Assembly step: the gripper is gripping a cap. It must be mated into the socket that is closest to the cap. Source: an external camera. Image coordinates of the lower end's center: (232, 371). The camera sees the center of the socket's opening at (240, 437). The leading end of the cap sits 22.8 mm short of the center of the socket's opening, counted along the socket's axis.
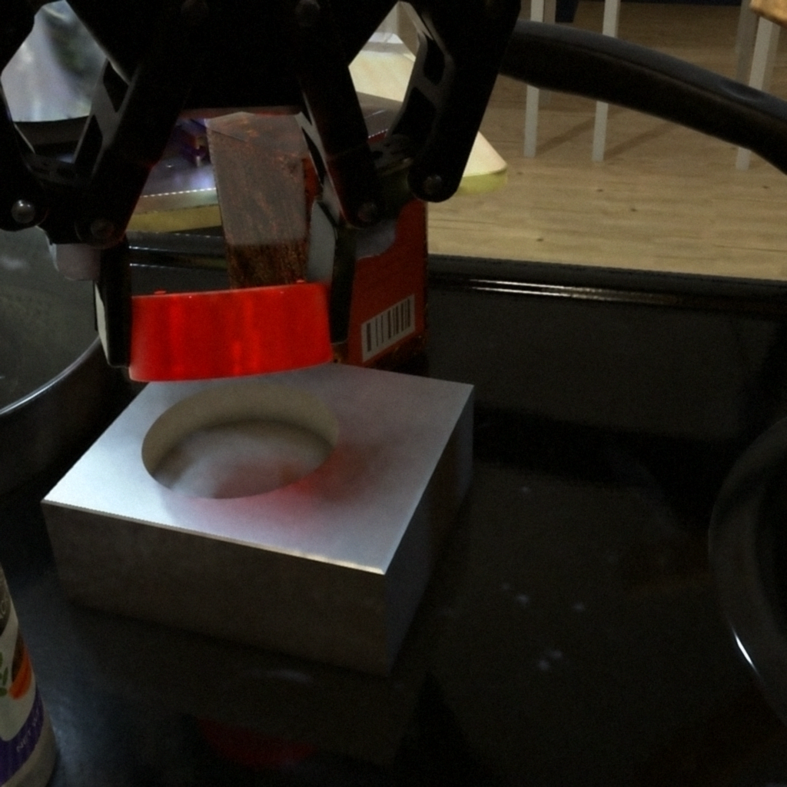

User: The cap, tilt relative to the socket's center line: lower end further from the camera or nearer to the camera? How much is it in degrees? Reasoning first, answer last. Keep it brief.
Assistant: If it were straight, the cap would be seen about 58° from end-on
It's seen about 85° from end-on
Its rear end leans 85 - 58 = 27° further from the camera, so its lower end points nearer to the camera
Answer: nearer, 27°
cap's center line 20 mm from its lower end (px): (225, 299)
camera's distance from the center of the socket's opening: 32.4 cm
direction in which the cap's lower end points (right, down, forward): [0.08, 0.99, 0.12]
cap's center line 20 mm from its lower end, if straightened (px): (224, 308)
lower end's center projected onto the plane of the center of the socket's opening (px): (240, 437)
